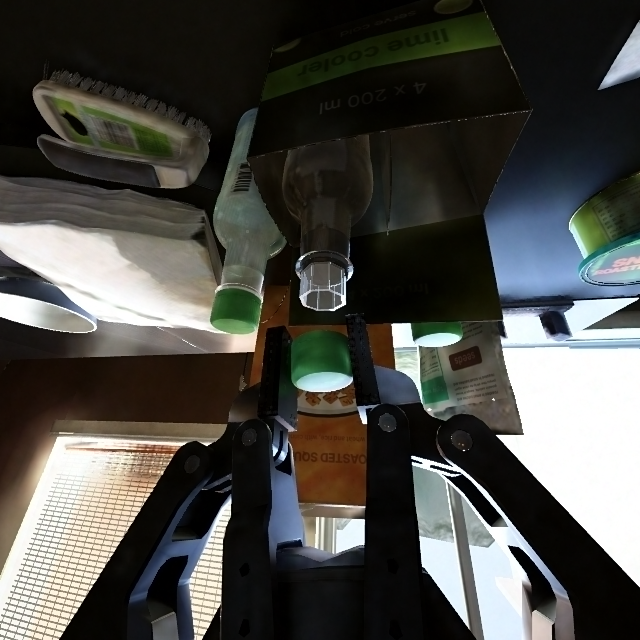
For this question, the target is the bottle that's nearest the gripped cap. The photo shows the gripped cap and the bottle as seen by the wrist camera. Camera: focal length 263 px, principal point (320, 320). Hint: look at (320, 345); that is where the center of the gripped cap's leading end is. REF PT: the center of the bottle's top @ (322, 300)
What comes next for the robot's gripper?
Swing the gripped cap's back end 5° to the left and 10° further from the camera, pivoting on its leading end. Move the gripped cap 8.6 mm nearer to the camera. Then guide it straight on.
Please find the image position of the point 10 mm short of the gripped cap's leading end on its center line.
(322, 366)
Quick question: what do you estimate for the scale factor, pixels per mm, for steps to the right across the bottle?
2.3
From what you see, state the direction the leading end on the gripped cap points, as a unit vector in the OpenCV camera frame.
[-0.05, -0.83, 0.56]
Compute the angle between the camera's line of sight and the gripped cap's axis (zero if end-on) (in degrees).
61°
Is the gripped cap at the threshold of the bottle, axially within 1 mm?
No
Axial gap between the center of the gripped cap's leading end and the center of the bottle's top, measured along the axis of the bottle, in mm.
17.4 mm
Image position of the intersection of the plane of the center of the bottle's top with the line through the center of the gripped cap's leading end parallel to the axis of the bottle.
(322, 309)
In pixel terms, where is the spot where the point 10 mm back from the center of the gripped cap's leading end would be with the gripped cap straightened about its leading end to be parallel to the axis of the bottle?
(320, 367)
